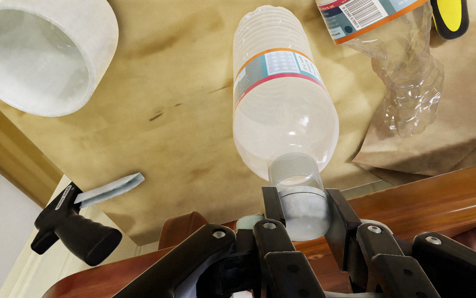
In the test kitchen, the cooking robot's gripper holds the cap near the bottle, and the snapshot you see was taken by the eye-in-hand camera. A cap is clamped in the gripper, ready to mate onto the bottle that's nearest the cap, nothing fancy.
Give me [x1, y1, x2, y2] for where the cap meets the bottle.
[250, 170, 360, 280]
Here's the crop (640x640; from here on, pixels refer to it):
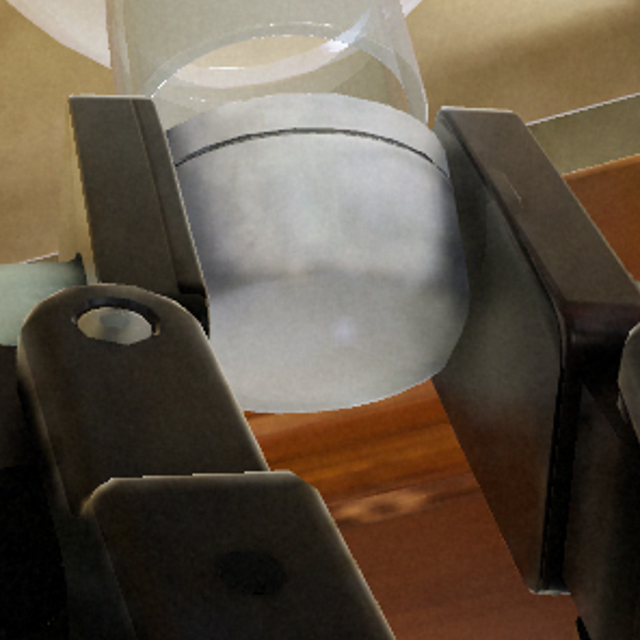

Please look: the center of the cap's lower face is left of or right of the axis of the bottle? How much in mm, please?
right, 0.2 mm

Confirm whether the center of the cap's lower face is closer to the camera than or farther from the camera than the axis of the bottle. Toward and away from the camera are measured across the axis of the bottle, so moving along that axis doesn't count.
farther

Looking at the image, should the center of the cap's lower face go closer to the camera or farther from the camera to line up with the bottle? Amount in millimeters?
closer, 1.0 mm

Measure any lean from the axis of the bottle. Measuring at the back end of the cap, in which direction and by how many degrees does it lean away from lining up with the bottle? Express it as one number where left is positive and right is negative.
+3°

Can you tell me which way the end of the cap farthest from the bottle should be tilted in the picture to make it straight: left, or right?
Right

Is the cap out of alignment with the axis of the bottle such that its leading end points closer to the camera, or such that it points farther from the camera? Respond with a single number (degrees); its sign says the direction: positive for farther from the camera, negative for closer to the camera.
-9

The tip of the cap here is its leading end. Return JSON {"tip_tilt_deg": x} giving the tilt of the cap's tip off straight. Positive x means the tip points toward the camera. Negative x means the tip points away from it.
{"tip_tilt_deg": 9}

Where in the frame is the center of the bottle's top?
[274, 134]

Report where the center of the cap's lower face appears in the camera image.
[285, 179]

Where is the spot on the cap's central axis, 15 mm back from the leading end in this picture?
[307, 343]

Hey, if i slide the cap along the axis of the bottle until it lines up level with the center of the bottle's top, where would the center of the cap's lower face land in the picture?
[277, 141]
